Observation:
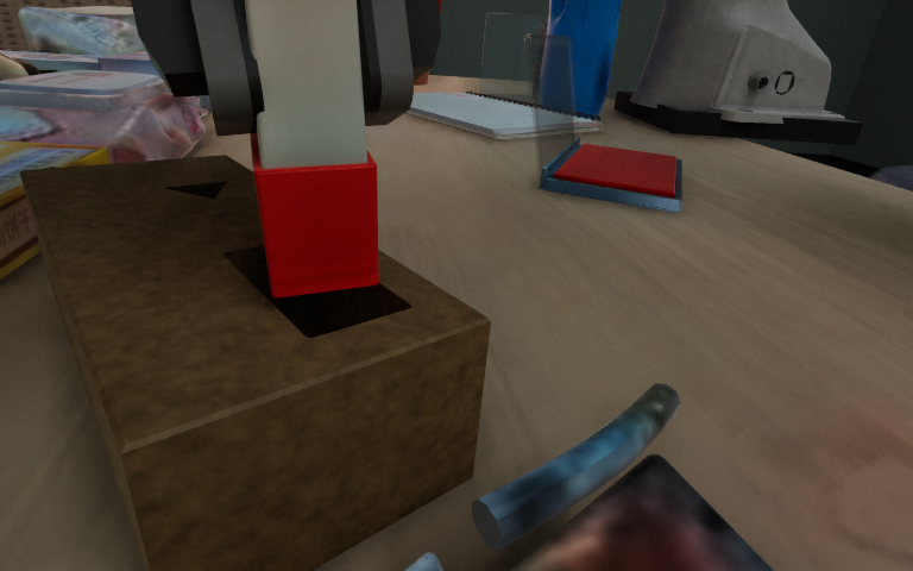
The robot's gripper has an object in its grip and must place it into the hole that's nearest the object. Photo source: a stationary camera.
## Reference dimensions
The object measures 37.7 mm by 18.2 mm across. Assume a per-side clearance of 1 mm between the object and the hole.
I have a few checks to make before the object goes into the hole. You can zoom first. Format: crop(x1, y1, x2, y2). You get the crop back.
crop(90, 0, 590, 500)
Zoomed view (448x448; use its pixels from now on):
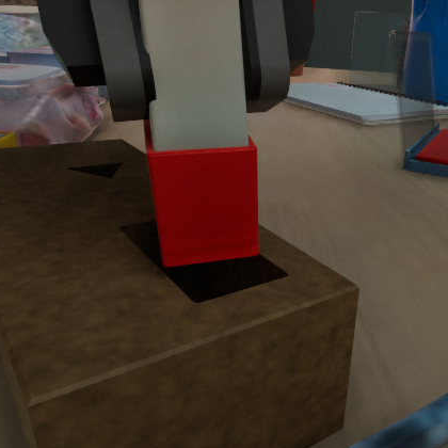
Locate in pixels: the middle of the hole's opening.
(197, 249)
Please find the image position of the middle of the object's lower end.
(201, 218)
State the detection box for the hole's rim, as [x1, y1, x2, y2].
[117, 212, 290, 304]
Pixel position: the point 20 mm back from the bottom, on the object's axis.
(193, 128)
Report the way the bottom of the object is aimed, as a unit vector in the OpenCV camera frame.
[-0.06, 0.85, 0.52]
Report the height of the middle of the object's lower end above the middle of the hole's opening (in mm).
5 mm
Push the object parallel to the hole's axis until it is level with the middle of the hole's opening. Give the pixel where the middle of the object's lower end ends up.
(201, 237)
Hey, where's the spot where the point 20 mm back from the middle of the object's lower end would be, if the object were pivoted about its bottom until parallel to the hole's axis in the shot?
(197, 126)
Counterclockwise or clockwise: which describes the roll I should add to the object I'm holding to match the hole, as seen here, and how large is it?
Counterclockwise, 20°.
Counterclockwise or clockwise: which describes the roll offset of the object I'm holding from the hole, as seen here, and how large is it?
Clockwise, 20°.
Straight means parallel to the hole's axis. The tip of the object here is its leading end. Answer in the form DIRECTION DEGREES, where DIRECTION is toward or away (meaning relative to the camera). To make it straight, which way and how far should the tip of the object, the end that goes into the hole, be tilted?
toward 5
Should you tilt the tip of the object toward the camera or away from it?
toward
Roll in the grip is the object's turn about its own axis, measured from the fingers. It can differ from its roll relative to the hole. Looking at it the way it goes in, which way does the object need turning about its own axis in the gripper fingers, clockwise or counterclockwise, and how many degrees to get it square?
4° counterclockwise
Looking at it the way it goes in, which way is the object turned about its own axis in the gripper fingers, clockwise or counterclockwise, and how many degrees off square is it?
4° clockwise
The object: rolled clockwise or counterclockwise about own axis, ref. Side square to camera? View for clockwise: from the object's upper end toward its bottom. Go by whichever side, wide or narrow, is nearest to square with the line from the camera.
Counterclockwise
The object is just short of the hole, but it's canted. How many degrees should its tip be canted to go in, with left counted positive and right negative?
+2°
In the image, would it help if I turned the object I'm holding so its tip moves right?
No
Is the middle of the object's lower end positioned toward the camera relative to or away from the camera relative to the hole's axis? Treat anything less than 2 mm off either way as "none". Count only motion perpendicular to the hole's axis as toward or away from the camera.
Away
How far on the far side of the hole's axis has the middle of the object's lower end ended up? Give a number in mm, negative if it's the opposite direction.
6
